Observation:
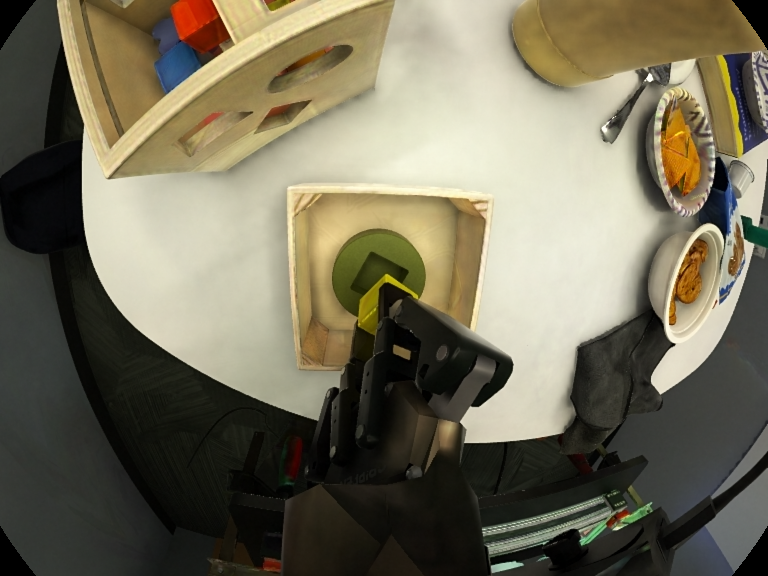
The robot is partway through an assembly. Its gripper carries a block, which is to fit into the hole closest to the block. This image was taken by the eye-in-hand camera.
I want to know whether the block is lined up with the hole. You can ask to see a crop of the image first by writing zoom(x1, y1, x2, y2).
zoom(310, 220, 430, 340)
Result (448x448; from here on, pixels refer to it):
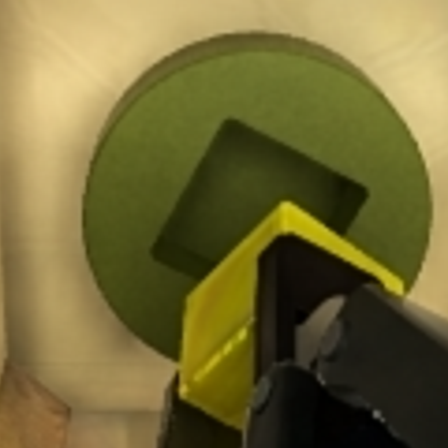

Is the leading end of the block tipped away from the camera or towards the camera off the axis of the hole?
towards

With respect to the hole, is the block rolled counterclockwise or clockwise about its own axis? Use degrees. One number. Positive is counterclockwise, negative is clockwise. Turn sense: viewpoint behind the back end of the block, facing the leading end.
-10

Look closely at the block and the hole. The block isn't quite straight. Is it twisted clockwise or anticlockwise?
clockwise

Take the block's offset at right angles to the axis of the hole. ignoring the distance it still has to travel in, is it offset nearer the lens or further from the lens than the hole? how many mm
further from the lens, 6 mm

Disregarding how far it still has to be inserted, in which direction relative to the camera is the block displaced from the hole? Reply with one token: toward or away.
away
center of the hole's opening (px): (259, 223)
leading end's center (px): (294, 290)
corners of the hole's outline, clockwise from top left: (227, 113), (372, 190), (289, 325), (146, 256)
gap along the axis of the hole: 0.023 m
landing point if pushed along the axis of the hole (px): (283, 247)
